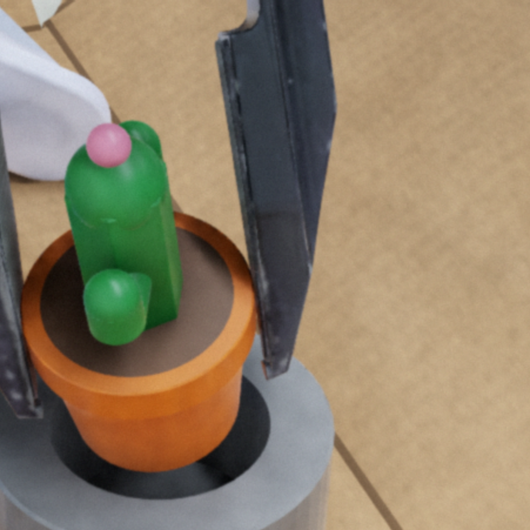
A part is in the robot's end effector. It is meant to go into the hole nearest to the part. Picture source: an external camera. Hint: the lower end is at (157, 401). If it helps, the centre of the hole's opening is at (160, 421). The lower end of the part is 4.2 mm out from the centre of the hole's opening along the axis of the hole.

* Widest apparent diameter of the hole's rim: 222 px
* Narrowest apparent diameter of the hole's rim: 149 px
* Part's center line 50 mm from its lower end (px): (120, 207)
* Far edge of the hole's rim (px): (160, 350)
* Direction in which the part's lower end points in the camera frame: [-0.02, 0.57, 0.82]
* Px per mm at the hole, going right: 6.1
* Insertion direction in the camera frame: [-0.10, 0.77, 0.63]
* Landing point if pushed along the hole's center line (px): (157, 420)
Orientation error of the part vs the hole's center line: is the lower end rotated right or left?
Right
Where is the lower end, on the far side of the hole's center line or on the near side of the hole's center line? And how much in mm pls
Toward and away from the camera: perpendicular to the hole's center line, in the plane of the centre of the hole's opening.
0 mm
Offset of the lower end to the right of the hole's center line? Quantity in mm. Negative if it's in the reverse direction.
-1
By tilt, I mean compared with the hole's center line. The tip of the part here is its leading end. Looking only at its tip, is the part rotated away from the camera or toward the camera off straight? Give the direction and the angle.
Away from the camera, 14.9°
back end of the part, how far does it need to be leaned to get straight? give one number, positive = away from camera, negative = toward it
+14.9°
